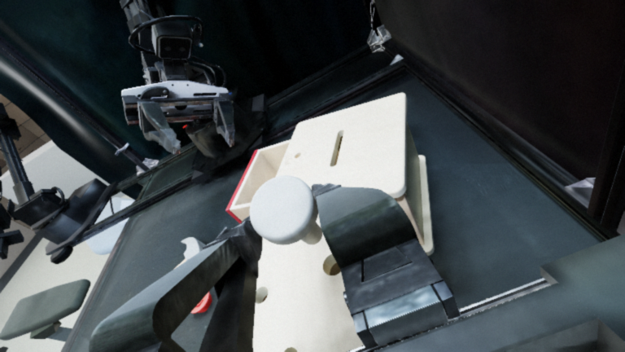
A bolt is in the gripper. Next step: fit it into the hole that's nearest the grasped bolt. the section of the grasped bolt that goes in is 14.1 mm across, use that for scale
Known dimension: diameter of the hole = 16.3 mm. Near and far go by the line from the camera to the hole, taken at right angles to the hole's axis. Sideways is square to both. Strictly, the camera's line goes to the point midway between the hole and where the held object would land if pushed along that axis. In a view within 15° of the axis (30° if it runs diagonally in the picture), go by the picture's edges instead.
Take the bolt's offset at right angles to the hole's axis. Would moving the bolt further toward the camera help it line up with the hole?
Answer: Yes
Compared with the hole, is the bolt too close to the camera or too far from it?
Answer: Too far
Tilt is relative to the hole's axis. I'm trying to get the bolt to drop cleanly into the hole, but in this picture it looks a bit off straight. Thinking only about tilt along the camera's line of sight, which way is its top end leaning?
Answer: Toward the camera
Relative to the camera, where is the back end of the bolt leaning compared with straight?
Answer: Toward the camera
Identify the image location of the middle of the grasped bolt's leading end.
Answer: [312, 234]
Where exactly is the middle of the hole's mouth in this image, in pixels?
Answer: [333, 264]
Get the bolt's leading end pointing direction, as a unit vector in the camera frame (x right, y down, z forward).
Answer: [0.29, 0.43, 0.86]
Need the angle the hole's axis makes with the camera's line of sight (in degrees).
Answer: 36.6
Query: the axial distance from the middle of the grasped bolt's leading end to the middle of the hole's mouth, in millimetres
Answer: 26.9
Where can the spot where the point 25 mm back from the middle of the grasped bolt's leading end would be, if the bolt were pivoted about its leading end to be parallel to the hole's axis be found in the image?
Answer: [293, 212]
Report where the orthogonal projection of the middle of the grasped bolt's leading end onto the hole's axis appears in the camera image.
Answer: [316, 244]
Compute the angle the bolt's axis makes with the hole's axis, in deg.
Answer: 21.7
